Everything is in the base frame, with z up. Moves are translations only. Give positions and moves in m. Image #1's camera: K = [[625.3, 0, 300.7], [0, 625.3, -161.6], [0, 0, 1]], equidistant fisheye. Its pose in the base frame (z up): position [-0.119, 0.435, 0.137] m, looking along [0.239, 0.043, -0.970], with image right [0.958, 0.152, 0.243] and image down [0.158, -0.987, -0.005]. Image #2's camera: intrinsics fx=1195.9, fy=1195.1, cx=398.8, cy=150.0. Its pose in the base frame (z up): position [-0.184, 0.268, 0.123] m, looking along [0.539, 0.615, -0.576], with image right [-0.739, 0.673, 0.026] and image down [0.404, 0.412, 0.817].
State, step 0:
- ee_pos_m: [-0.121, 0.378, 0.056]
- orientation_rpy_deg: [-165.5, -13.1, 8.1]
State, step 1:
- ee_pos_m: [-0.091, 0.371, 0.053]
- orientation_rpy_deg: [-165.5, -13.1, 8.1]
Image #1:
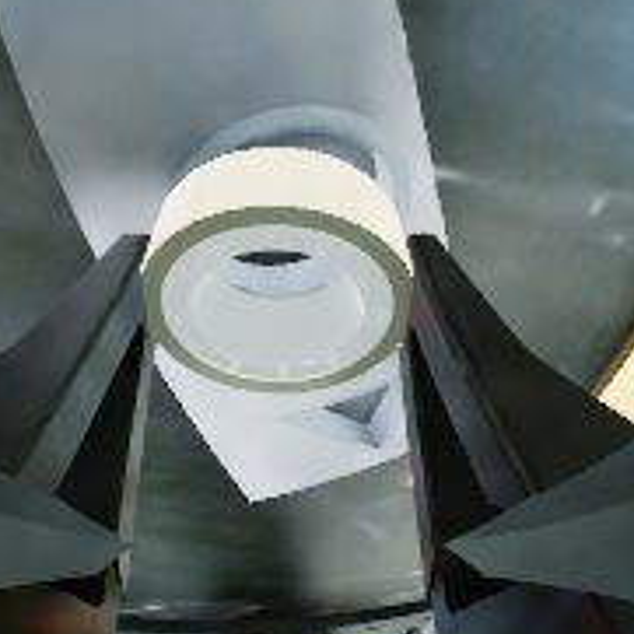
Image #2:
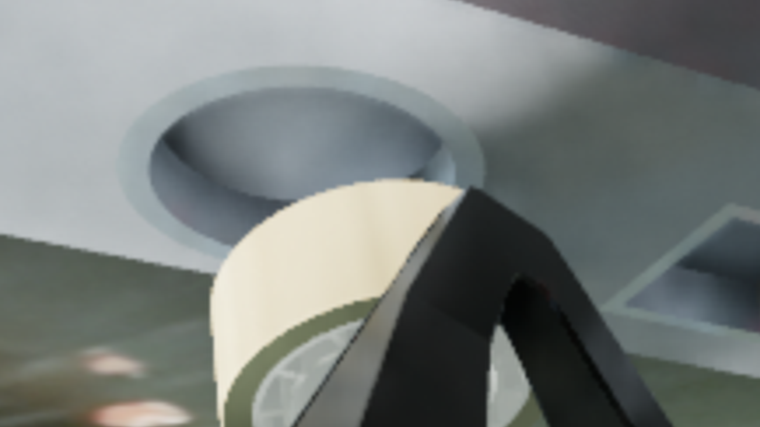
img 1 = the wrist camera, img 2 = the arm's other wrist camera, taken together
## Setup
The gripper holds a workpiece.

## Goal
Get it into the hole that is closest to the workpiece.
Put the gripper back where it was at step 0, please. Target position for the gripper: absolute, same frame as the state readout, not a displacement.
[-0.121, 0.378, 0.056]
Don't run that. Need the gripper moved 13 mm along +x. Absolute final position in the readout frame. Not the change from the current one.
[-0.078, 0.371, 0.053]
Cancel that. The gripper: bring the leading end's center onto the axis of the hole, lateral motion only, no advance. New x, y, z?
[-0.083, 0.366, 0.053]
